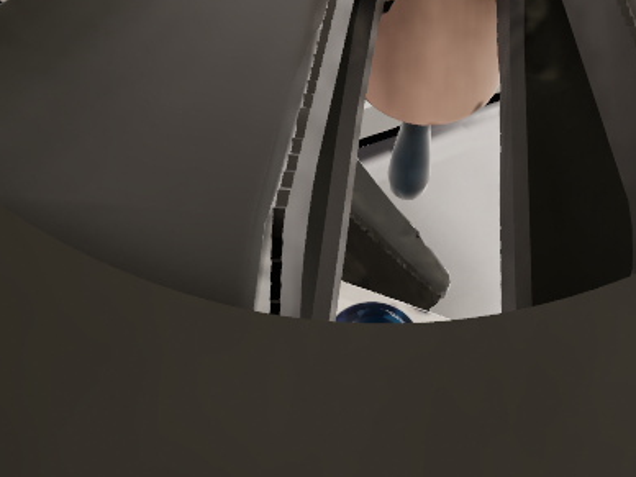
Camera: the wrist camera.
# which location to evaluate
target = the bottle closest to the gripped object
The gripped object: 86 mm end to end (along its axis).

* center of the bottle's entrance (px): [373, 343]
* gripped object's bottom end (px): [406, 187]
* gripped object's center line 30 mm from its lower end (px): [429, 30]
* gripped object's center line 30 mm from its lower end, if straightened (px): [432, 6]
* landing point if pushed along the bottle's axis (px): [398, 249]

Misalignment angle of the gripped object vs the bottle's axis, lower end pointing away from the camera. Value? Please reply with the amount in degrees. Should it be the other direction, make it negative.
5.9

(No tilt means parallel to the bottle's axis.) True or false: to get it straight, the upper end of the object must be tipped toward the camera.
False

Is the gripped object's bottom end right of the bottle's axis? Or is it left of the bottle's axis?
right

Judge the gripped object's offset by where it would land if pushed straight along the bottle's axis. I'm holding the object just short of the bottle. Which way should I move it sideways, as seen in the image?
Left.

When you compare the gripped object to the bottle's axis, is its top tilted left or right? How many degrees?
left, 0.1°

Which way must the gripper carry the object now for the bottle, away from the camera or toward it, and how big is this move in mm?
Toward the camera, 12 mm.

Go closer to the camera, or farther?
Closer.
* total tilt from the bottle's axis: 5.9°
